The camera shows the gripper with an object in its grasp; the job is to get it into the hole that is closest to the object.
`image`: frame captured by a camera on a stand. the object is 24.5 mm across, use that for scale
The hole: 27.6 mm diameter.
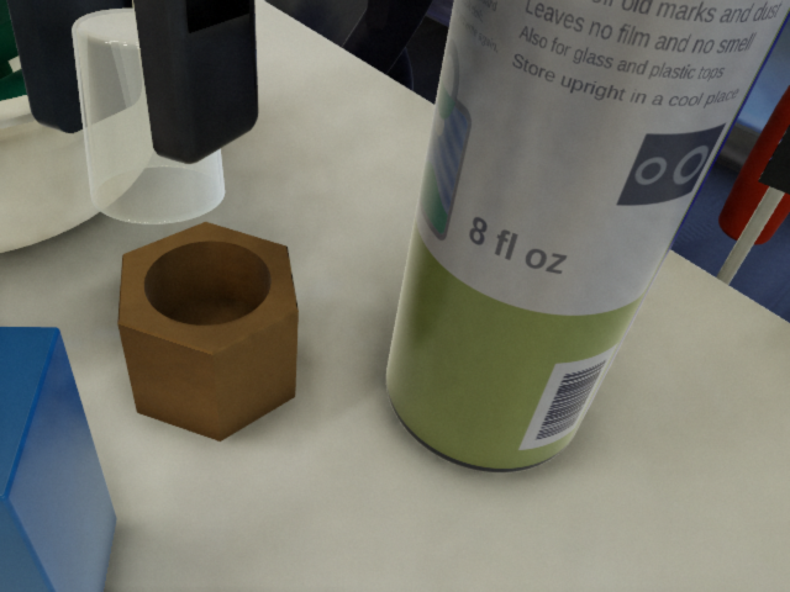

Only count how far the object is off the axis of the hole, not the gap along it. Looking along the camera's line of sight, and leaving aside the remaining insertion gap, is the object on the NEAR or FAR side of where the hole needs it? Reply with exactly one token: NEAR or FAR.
NEAR
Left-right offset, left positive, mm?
7.9 mm
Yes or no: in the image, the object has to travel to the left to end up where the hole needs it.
No
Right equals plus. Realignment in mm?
7.9 mm
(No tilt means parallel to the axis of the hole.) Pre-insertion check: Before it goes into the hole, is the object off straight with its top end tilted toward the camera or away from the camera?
Its top end is tilted 9° away from the camera.
